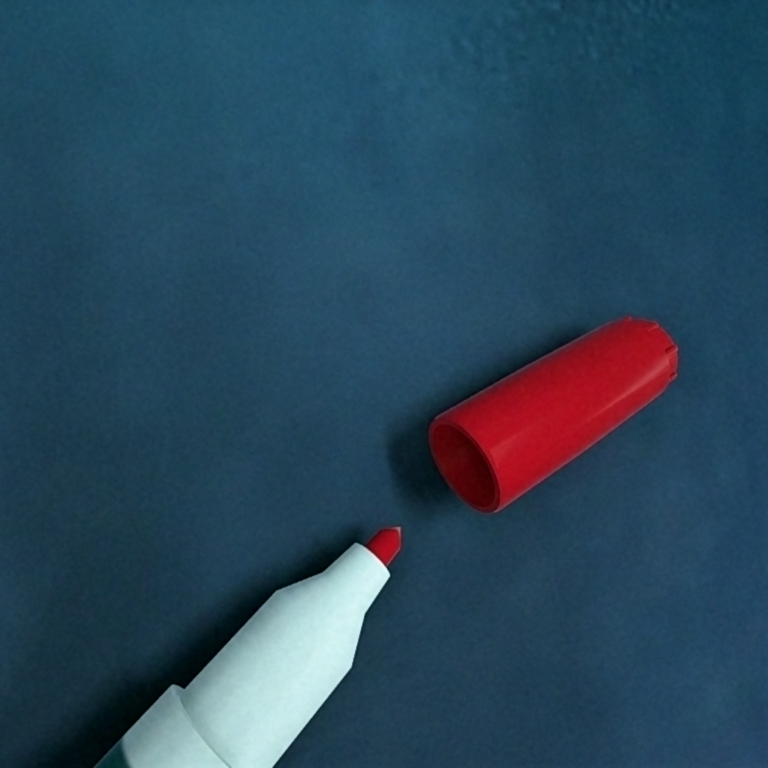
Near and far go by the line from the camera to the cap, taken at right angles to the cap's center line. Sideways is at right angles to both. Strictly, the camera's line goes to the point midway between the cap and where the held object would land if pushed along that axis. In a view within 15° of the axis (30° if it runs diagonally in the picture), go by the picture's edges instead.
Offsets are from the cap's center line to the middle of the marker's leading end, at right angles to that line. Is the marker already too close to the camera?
No
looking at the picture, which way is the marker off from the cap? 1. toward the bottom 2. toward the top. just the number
1
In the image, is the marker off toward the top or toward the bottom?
Bottom
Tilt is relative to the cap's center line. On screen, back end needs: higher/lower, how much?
Higher, 15°
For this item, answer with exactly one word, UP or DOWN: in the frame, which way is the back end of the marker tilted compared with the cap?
DOWN
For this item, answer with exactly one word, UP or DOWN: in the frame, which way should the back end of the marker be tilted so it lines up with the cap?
UP
